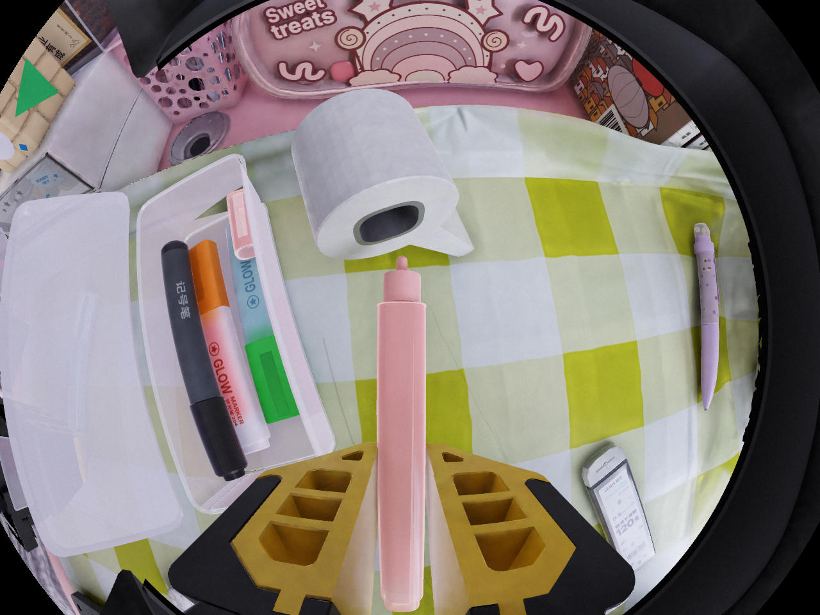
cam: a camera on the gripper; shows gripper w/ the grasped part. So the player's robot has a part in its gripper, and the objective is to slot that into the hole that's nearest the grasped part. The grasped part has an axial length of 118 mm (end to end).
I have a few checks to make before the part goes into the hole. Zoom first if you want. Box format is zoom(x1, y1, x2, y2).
zoom(310, 160, 580, 430)
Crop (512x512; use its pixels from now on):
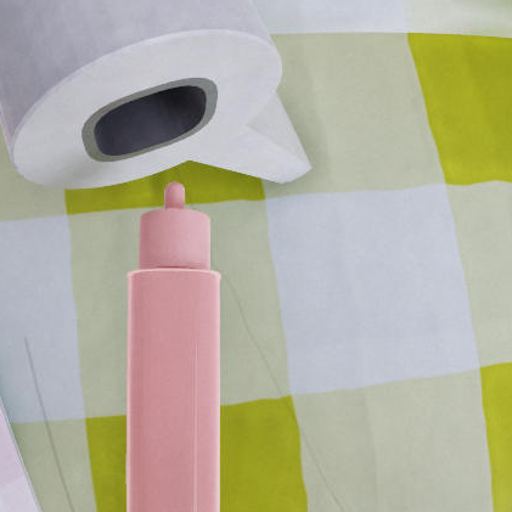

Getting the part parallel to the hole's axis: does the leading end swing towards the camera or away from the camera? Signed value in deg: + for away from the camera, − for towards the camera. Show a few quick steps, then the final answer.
If it were straight, the part would be seen about 71° from end-on
It's seen about 69° from end-on
Its rear end leans 71 - 69 = 2° towards the camera, so its leading end points away from the camera
Answer: -2

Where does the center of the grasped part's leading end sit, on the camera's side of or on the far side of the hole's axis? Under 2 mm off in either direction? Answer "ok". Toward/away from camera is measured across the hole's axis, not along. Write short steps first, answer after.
Leading end at (174, 182), hole at (151, 122)
Gap along the axis ≈ 11.2 mm
Pushed straight in, it lands at (152, 124)
Its miss has a component of 2.4 px away from the camera
Scale that way ≈ 2.49 px/mm
Offset = 2.4 / 2.49 = 1.0 mm
Answer: ok

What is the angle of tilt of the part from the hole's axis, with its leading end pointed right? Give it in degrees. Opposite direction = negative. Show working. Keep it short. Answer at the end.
Leading end at (174, 182)
30 mm back along its center line: (173, 367)
If it were straight, that would be at (242, 355)
The difference has a component of 68.1 px left
At about 6.5 px/mm, that's 68.1 / 6.5 = 10.5 mm
Its rear end leans asin(10.5 / 30) = 20° that way, so its leading end points right
Answer: 20
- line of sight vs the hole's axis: 65°
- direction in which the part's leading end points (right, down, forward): [0.00, -0.98, 0.20]
